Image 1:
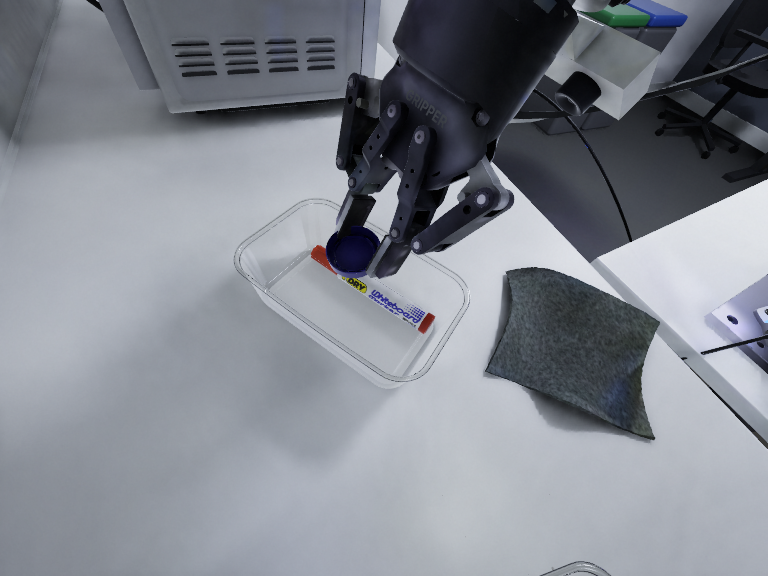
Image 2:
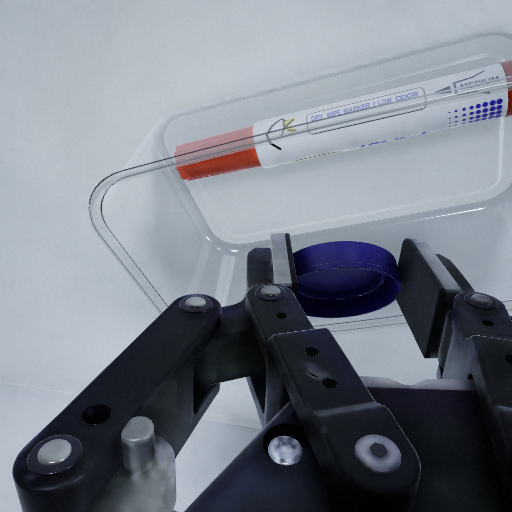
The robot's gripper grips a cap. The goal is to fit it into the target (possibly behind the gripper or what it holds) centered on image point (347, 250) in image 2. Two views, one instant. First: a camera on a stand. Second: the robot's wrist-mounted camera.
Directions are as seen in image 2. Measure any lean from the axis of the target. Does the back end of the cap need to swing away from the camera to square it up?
No
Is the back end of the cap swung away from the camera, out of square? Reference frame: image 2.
Yes
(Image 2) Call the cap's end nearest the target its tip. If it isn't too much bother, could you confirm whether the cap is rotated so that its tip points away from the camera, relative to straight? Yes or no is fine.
No
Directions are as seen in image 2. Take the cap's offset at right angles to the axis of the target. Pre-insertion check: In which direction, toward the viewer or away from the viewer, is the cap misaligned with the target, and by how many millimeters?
Toward the viewer, 5.1 mm
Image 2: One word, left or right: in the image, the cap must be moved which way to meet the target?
right
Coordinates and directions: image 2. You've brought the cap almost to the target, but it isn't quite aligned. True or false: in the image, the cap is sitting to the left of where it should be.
True
